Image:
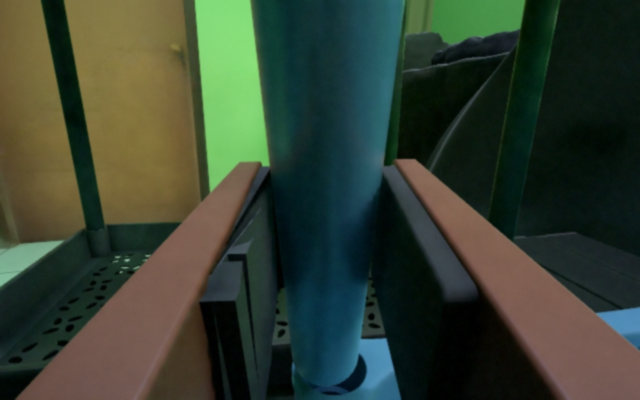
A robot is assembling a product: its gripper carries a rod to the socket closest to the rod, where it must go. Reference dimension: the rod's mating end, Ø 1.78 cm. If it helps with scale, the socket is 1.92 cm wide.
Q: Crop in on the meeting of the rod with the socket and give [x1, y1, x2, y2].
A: [130, 50, 480, 400]
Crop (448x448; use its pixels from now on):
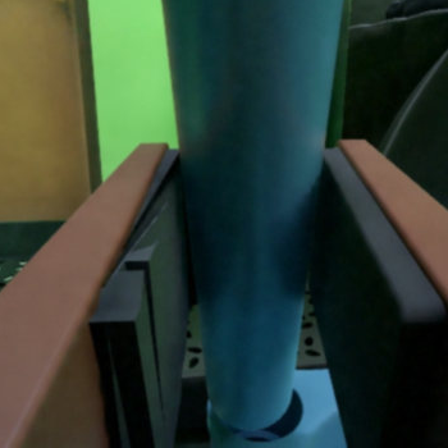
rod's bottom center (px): (249, 390)
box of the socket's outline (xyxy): [215, 373, 302, 440]
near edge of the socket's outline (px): (258, 440)
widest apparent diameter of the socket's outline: 87 px
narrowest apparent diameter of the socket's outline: 67 px
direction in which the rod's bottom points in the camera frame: [0.00, 0.84, 0.55]
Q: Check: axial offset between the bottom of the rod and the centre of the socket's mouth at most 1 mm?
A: no
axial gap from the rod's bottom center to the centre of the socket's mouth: 7.0 mm
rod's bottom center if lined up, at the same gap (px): (260, 377)
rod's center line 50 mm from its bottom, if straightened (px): (256, 157)
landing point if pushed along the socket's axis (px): (248, 417)
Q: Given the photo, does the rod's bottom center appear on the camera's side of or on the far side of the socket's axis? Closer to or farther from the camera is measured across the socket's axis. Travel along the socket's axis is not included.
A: camera's side
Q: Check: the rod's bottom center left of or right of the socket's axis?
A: left
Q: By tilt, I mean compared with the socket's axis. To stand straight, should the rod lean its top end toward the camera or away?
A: away
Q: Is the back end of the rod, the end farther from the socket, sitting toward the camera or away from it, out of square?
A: Toward the camera
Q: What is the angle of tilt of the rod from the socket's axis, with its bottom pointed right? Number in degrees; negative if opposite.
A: 0
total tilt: 17°
